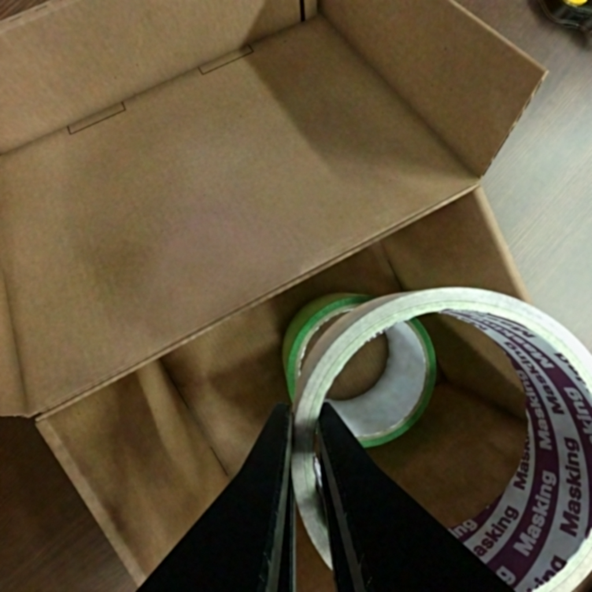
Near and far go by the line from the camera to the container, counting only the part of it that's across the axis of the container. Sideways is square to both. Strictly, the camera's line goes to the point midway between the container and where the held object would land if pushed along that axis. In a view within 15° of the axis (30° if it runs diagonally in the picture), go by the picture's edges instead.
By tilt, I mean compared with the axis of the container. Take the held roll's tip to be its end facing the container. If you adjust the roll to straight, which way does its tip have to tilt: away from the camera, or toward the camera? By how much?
Toward the camera, 7 degrees
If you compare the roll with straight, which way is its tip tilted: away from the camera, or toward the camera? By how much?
Away from the camera, 7 degrees
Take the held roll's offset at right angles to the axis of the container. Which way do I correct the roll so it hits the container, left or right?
left
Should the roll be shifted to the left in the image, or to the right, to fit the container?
It should be shifted to the left.
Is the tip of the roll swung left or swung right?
It's swung right.
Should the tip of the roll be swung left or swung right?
It should be swung left.
